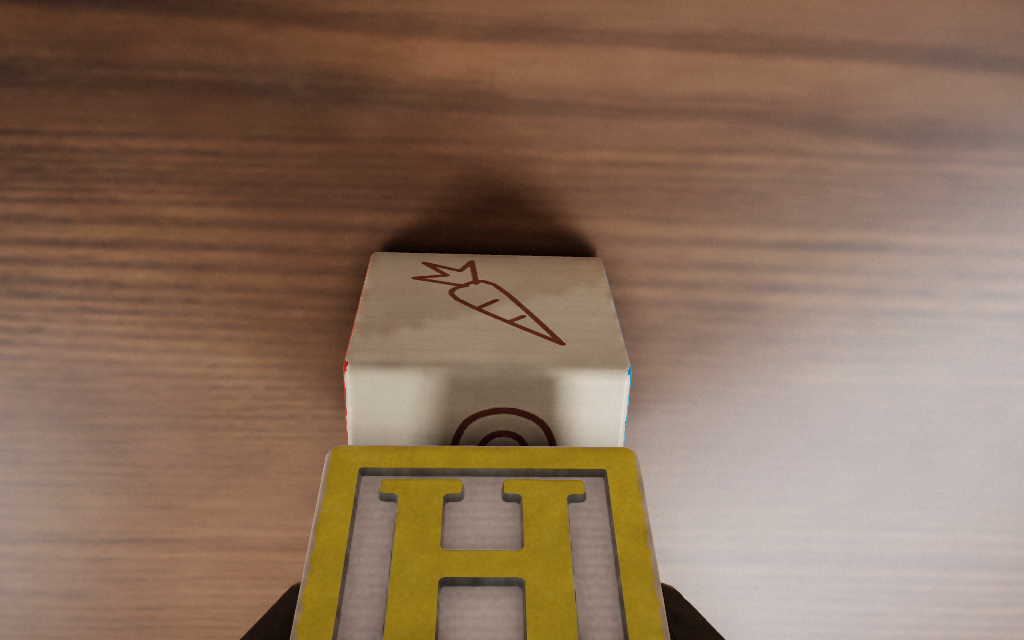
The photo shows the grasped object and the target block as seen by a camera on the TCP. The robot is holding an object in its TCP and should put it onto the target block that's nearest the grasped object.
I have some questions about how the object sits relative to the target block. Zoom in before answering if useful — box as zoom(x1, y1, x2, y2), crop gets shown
zoom(200, 50, 790, 640)
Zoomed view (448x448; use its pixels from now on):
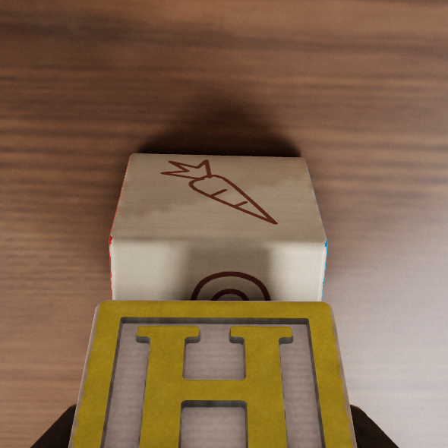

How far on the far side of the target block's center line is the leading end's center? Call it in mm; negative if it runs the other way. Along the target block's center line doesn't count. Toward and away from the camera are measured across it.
+2.9

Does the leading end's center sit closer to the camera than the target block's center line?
no

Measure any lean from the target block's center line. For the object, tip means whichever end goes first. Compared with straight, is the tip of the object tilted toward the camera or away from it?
The tip is tilted 8.6° toward the camera.

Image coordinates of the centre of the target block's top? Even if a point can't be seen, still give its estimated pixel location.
[216, 330]

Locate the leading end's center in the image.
[214, 379]

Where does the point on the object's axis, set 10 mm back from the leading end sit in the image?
[213, 440]

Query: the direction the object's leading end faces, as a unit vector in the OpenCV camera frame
[-0.02, -0.58, 0.81]

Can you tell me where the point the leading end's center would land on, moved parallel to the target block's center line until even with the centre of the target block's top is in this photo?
[214, 346]

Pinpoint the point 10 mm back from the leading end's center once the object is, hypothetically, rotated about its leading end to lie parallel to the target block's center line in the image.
[214, 432]
